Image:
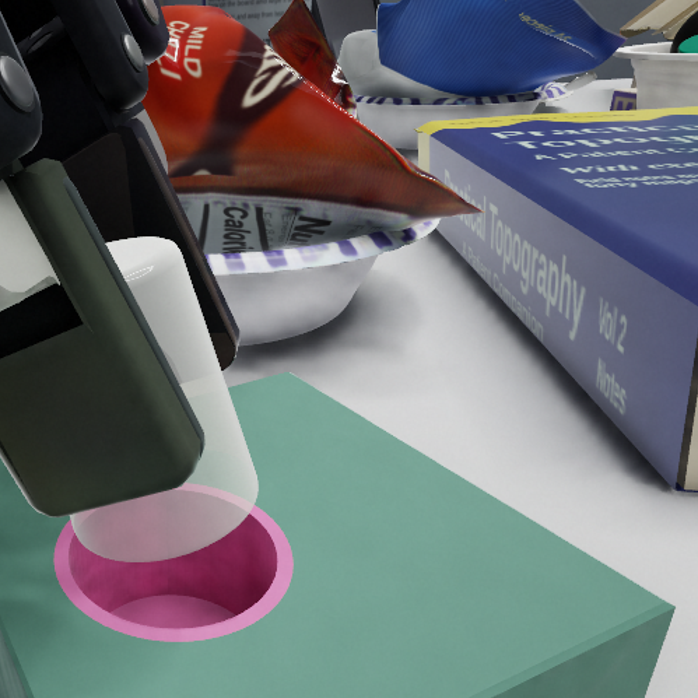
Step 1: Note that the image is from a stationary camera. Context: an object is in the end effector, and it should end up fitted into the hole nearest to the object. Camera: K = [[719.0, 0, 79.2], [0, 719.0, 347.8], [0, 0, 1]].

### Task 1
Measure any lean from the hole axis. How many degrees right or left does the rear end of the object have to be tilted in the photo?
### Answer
13° right.

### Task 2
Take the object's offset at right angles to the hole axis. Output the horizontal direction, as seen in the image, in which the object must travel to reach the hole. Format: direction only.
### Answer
right

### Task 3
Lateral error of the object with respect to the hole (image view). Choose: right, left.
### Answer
Left

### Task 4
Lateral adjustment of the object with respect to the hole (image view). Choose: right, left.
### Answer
Right

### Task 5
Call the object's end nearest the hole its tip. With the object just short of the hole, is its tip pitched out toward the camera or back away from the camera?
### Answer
Out toward the camera

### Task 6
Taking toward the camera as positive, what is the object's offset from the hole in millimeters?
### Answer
-4.3 mm

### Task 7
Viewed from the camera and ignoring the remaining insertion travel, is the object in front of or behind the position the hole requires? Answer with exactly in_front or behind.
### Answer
behind

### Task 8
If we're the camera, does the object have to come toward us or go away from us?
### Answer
toward us
